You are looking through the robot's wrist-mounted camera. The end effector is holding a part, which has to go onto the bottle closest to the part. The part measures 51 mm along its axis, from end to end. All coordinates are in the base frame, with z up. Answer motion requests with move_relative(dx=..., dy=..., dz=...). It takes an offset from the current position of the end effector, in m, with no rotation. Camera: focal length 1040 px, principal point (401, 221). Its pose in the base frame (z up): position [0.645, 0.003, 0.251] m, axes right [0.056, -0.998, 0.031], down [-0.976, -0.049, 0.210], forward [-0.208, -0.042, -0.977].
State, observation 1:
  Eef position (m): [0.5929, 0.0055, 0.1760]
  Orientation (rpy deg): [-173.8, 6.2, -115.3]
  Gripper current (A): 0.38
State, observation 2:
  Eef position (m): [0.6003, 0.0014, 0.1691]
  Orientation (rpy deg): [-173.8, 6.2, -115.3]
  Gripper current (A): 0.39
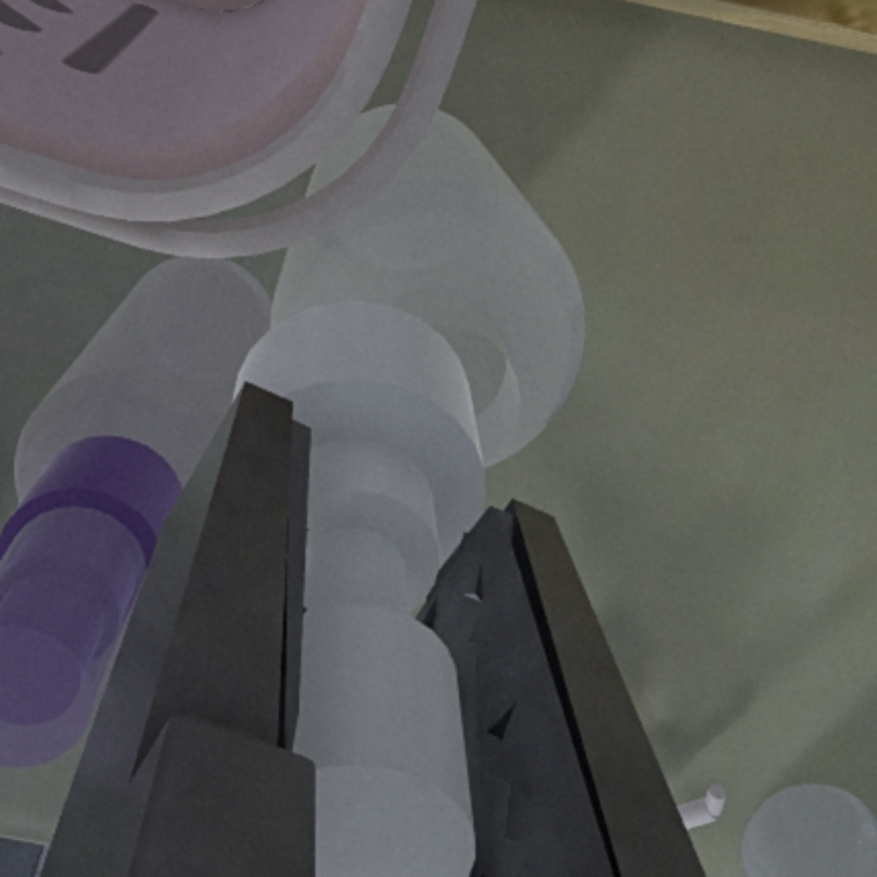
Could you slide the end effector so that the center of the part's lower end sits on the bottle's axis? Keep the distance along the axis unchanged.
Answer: move_relative(dx=-0.0045, dy=-0.0106, dz=0.0000)
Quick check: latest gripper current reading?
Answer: 0.39 A
